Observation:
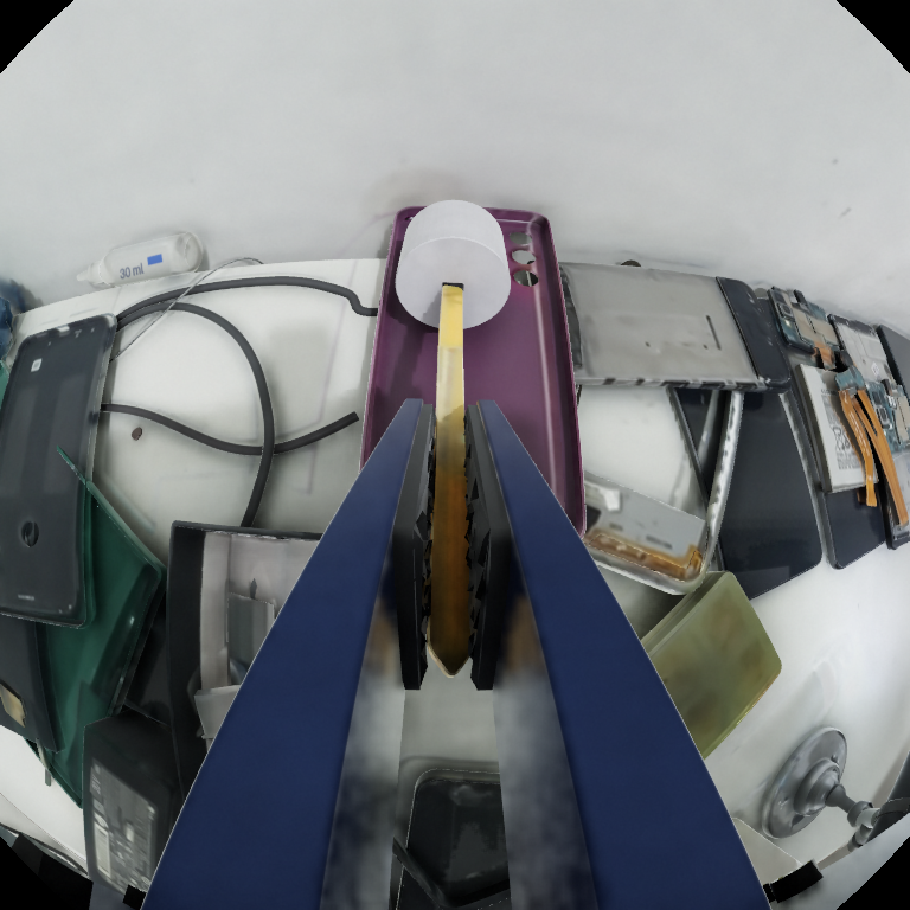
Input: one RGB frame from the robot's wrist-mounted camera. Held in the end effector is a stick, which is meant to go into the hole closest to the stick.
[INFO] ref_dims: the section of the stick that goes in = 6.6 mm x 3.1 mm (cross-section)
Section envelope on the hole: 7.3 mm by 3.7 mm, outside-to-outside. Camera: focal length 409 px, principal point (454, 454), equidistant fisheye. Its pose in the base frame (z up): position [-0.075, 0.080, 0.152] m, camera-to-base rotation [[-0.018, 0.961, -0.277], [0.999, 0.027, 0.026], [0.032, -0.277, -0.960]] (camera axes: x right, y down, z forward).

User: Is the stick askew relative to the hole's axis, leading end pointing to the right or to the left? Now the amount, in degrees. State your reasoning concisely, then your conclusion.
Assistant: Leading end at (451, 289)
50 mm back along its center line: (450, 392)
If it were straight, that would be at (449, 409)
The difference has a component of 0.7 px to the right
At about 4.26 px/mm, that's 0.7 / 4.26 = 0.2 mm
Its tail end leans asin(0.2 / 50) = 0° that way
So: 0°

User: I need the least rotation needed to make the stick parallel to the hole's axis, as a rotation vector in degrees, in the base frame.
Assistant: [0, 7, 0]

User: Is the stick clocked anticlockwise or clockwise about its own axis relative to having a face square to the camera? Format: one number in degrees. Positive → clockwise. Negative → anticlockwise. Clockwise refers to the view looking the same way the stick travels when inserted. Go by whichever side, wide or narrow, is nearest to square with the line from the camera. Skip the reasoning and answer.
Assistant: +8

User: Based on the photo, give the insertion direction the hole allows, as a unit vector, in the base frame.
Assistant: [-0.96, 0.00, -0.28]

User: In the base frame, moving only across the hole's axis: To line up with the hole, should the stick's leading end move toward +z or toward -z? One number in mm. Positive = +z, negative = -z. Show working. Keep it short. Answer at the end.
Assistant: Move to the right ≈ 0.3 mm, along [0.00, 1.00, 0.01]
Move away from the viewer ≈ -0.5 mm, along [0.28, 0.01, -0.96]
z: 0.3 × 0.01 + -0.5 × -0.96 = 0.5 mm
So: +0.5

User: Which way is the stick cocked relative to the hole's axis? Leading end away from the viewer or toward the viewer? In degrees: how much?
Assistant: 7° away

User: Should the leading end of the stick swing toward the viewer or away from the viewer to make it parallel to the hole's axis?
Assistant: Toward
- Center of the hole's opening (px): (452, 287)
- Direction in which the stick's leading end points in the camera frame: [0.00, -0.78, 0.63]

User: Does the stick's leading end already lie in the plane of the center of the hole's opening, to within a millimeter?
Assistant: Yes
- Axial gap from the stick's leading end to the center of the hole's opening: 0.4 mm
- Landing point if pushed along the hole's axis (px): (451, 288)
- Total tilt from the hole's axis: 7°
